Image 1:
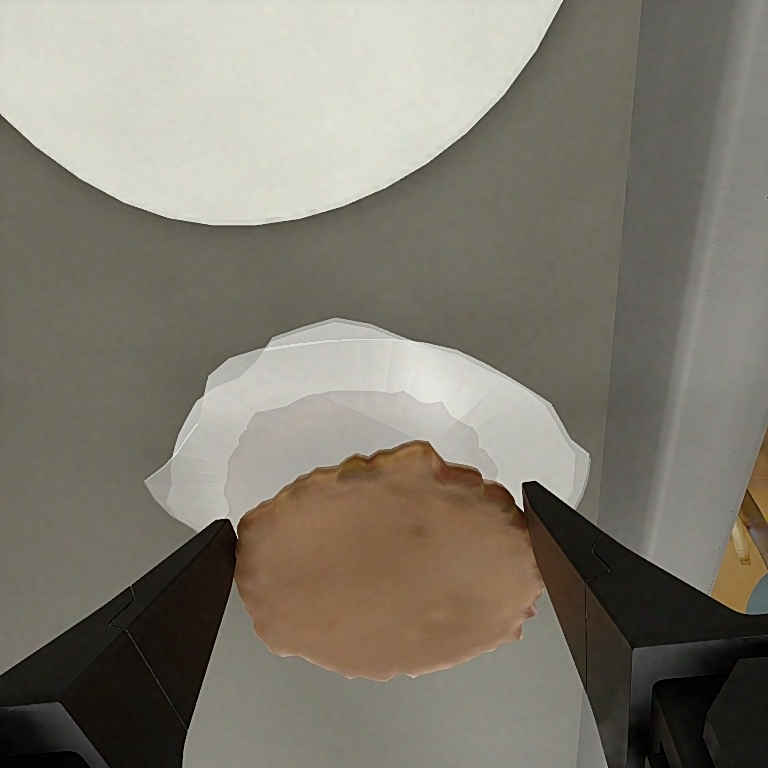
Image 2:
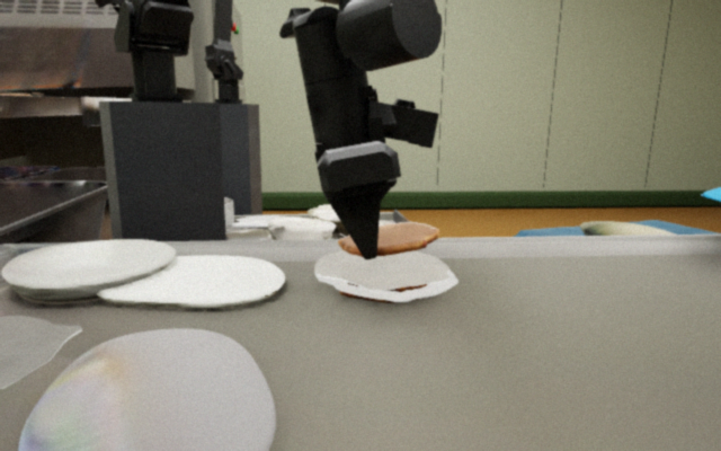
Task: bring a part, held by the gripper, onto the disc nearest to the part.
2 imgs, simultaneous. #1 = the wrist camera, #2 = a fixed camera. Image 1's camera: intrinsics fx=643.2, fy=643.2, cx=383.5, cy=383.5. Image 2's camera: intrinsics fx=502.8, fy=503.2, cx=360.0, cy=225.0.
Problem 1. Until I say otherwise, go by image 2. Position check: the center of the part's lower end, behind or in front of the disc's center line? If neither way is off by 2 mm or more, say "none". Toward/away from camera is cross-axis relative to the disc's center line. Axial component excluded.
Behind
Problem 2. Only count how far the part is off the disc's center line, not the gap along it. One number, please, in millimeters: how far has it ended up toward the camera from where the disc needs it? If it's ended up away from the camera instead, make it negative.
-6 mm
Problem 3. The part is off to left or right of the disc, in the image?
Right
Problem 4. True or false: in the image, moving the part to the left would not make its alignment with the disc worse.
True
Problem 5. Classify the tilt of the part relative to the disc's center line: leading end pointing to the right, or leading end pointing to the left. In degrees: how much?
9.8° right
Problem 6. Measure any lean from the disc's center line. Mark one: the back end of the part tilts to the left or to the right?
left
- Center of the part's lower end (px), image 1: (385, 567)
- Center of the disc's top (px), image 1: (367, 499)
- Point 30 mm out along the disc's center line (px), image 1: (365, 585)
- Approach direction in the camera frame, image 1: [0.00, -0.68, 0.73]
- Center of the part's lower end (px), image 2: (388, 242)
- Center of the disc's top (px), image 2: (382, 264)
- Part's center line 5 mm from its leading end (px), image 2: (387, 237)
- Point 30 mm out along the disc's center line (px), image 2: (382, 234)
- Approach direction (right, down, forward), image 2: [-0.01, 0.97, 0.23]
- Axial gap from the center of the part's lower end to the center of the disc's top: 21 mm
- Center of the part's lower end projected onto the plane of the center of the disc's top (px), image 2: (387, 262)
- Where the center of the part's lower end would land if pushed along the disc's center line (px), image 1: (385, 509)
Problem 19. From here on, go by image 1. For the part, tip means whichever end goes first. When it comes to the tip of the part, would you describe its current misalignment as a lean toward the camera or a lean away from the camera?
Away
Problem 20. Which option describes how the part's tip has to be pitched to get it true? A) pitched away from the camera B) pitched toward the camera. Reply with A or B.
B
